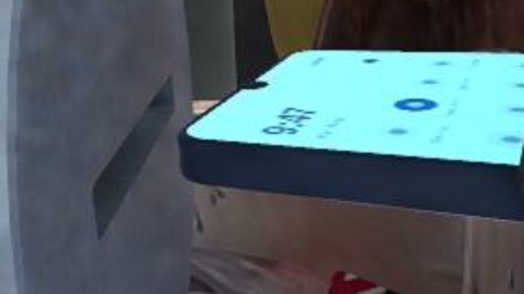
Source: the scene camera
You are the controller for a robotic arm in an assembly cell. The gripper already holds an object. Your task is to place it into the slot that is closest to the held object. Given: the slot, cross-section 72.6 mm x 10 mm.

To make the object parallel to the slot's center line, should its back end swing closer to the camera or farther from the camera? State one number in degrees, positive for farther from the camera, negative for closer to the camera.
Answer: +17.5
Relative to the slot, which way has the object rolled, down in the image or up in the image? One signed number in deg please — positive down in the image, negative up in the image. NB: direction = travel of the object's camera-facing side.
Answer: +0.2
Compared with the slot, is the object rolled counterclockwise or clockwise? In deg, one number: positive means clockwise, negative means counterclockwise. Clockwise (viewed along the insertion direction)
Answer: -0.2
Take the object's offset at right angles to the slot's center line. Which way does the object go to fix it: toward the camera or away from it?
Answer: Toward the camera, 14.3 mm.
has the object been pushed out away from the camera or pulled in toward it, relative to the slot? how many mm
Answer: pushed out away from the camera, 14.3 mm
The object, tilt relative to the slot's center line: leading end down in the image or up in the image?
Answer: up
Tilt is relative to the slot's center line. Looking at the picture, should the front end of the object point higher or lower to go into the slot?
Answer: lower
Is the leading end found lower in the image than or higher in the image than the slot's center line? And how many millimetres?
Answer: 7.2 mm higher
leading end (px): [238, 103]
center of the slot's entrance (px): [143, 139]
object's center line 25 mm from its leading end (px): [349, 109]
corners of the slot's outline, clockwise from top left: [171, 72], [175, 109], [98, 243], [91, 186]
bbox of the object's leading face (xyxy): [168, 51, 288, 175]
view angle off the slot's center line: 76.4°
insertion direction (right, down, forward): [-0.98, 0.03, 0.19]
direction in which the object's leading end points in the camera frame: [-0.88, -0.05, 0.48]
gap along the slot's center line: 18.9 mm
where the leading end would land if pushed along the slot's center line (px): [157, 105]
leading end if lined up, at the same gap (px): [232, 136]
